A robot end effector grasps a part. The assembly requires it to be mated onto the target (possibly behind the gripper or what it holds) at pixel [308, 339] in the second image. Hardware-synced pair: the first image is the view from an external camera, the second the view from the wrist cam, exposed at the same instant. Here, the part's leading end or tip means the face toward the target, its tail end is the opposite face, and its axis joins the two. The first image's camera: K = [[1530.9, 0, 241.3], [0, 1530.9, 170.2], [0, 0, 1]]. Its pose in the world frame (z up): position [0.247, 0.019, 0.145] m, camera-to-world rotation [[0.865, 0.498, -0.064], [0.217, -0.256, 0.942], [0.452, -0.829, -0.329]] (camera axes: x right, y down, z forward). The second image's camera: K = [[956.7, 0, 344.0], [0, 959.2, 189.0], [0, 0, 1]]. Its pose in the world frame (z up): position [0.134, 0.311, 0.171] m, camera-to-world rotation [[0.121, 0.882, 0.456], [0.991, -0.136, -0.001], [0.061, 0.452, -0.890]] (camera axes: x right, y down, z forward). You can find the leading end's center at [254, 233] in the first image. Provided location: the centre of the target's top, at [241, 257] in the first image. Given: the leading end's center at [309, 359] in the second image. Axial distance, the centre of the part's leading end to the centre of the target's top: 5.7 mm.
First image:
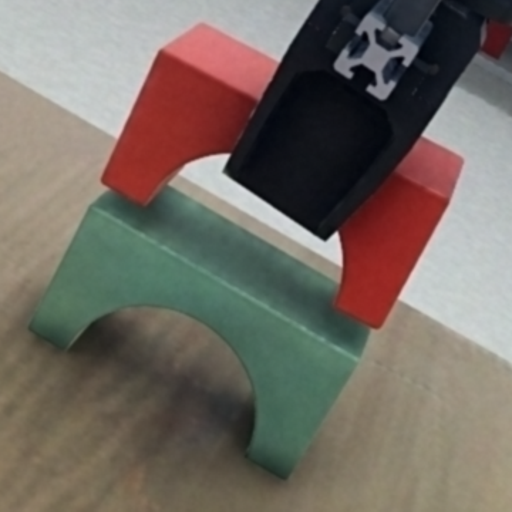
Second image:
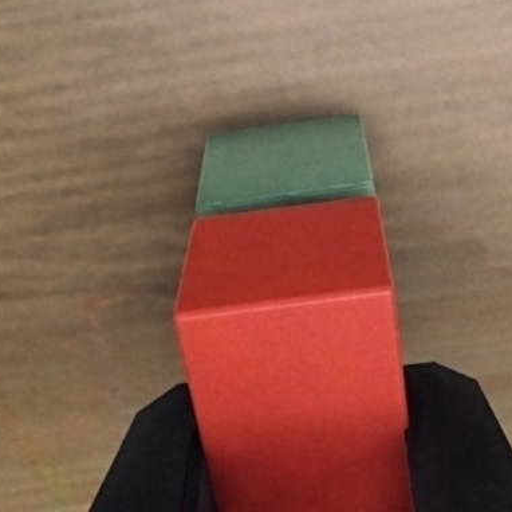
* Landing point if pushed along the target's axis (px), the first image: [241, 257]
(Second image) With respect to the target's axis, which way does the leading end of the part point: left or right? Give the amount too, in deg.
Right, 1°
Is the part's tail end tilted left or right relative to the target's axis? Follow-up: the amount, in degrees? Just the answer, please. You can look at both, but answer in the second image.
Left, 1°
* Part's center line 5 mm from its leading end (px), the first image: [264, 212]
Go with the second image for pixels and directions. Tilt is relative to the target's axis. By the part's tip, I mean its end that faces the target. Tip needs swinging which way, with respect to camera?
Toward the camera.
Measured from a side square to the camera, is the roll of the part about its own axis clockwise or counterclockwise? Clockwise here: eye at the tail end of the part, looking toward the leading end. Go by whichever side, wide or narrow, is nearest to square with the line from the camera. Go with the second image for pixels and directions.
Counterclockwise
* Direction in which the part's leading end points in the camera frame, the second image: [-0.05, -0.42, 0.91]
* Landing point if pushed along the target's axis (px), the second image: [308, 339]
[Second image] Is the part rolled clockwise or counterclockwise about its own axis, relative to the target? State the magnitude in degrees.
0°
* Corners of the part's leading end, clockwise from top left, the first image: [97, 183], [142, 144], [399, 280], [378, 333]
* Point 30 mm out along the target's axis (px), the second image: [314, 457]
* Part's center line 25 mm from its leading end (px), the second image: [311, 455]
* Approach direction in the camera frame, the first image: [-0.45, 0.83, 0.33]
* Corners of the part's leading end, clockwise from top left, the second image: [192, 216], [376, 193], [409, 482], [251, 501]
